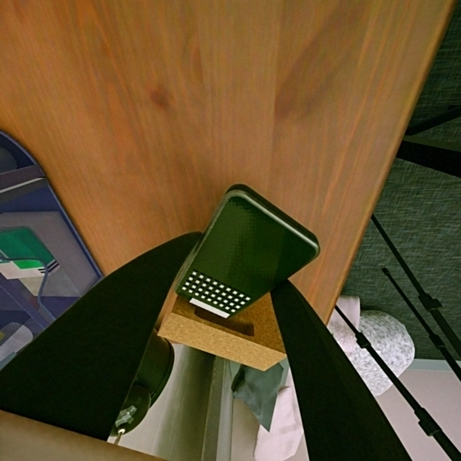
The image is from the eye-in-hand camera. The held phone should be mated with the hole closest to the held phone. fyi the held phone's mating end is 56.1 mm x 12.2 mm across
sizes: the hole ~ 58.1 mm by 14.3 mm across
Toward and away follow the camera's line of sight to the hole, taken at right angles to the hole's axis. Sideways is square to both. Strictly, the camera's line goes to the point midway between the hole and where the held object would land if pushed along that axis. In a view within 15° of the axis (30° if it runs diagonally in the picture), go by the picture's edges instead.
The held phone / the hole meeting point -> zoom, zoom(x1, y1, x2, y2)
zoom(70, 190, 320, 440)
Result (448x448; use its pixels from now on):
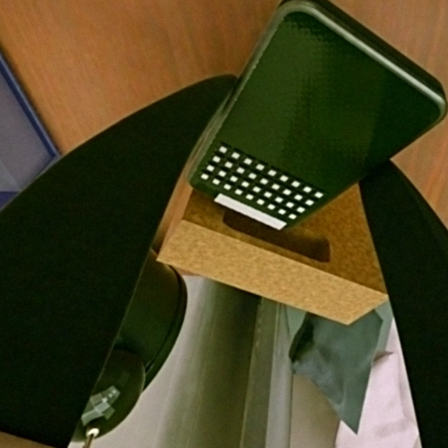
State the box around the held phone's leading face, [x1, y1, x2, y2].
[191, 173, 286, 229]
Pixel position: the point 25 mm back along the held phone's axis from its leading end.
(262, 174)
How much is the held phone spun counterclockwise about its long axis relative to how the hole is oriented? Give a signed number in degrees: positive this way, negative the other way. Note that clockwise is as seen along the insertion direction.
-3.1
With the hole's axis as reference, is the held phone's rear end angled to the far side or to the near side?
near side
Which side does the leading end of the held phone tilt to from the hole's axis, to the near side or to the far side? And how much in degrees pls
6.6 degrees to the far side
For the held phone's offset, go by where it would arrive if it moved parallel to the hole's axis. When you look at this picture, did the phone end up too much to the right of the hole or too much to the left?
left
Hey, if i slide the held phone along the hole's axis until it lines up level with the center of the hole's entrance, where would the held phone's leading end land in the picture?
(233, 210)
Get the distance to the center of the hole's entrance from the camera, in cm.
18.3 cm
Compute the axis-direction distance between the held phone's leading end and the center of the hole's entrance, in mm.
8.8
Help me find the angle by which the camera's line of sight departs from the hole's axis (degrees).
39.6
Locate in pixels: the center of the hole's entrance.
(279, 232)
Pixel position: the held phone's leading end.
(240, 200)
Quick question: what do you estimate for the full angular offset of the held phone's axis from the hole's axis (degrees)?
7.0
